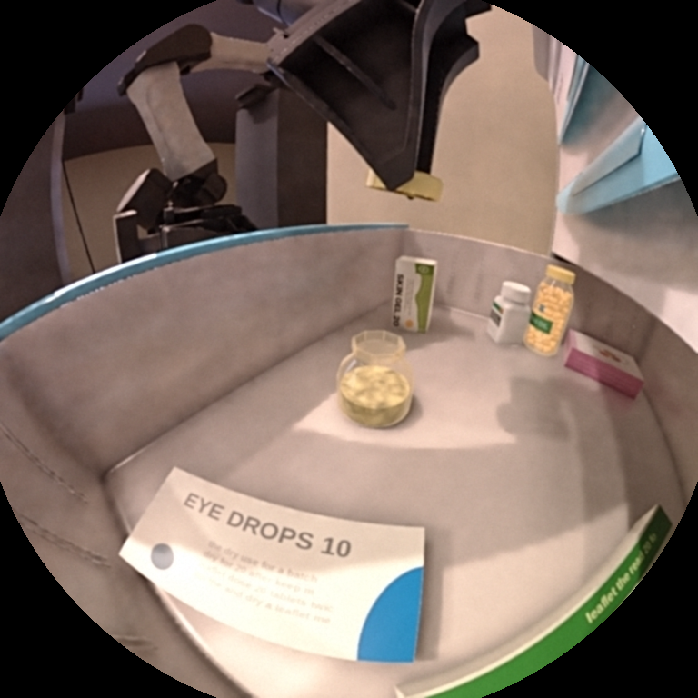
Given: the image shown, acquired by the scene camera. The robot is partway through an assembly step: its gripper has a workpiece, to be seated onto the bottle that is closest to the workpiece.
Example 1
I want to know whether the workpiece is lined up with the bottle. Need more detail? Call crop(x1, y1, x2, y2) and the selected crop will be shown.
crop(260, 180, 510, 430)
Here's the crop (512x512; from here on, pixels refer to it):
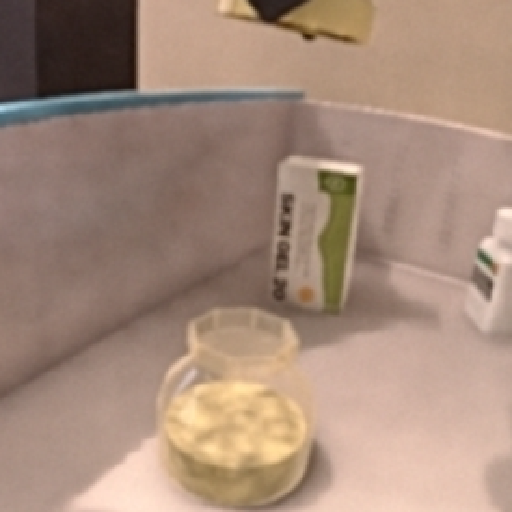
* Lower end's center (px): (293, 27)
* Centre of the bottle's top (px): (243, 332)
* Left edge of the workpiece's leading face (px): (214, 13)
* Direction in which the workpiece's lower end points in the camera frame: [-0.14, 0.83, 0.54]
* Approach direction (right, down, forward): [-0.01, 0.87, 0.50]
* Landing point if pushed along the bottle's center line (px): (270, 333)
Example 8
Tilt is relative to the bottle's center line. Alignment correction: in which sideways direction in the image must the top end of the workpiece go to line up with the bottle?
Left
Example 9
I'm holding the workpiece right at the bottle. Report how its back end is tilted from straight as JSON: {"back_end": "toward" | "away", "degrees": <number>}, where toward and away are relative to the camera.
{"back_end": "toward", "degrees": 2}
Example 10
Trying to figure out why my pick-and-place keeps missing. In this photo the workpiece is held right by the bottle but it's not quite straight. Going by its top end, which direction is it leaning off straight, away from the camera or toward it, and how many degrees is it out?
Toward the camera, 2°
